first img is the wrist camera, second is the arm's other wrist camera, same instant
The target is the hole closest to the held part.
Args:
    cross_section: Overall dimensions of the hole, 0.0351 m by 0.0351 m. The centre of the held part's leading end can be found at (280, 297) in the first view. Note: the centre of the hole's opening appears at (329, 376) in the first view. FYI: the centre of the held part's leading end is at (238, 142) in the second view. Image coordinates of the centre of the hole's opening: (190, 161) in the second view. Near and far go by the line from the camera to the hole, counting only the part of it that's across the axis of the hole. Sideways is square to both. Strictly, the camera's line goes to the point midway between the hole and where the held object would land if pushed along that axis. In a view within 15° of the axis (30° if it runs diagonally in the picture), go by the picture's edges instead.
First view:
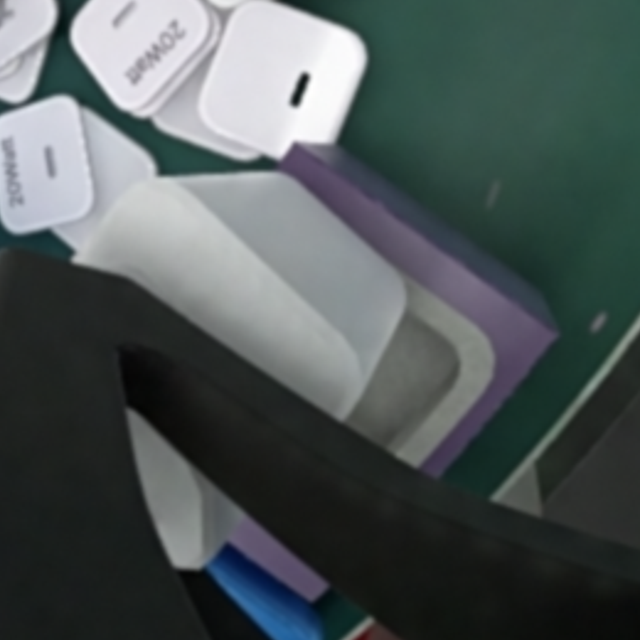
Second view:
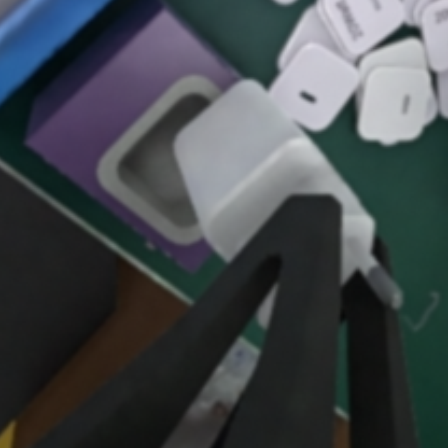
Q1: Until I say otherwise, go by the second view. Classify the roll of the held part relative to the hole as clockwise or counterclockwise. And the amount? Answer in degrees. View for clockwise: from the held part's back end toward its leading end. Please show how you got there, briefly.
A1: Across its leading end, its midline runs from (197, 178) to (278, 107)
Matched to the hole, that would run from (201, 182) to (275, 103)
So it's rolled about 6° clockwise
Answer: Clockwise, 6 degrees
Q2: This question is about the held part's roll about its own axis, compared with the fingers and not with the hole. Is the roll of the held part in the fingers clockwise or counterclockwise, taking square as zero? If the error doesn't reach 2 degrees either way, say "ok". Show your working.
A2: Across its leading end, its midline runs from (197, 178) to (278, 107)
Square in the fingers, that would run from (201, 182) to (274, 103)
So it's rolled about 7° clockwise
Answer: Clockwise
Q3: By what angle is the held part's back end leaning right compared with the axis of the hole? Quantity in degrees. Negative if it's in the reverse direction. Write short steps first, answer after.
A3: Leading end at (238, 142)
50 mm back along its center line: (297, 238)
If it were straight, that would be at (297, 237)
The difference has a component of 0.5 px right
At about 4.44 px/mm, that's 0.5 / 4.44 = 0.1 mm
Its back end leans asin(0.1 / 50) = 0° that way
Answer: 0
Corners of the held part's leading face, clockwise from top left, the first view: (271, 156), (422, 293), (289, 428), (154, 297)
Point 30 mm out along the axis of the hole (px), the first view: (278, 446)
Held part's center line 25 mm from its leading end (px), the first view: (227, 333)
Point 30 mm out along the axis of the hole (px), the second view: (211, 215)
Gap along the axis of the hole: 2.0 mm
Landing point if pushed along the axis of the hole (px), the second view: (237, 139)
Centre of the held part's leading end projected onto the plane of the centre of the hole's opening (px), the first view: (284, 295)
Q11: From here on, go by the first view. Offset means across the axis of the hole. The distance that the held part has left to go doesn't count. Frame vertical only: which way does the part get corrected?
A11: Toward the bottom
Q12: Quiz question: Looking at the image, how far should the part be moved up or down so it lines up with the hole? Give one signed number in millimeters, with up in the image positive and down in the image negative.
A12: -13.8 mm
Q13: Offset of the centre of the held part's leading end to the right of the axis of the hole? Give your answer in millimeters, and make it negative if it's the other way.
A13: -8.0
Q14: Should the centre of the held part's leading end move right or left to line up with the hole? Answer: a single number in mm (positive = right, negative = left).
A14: 8.0
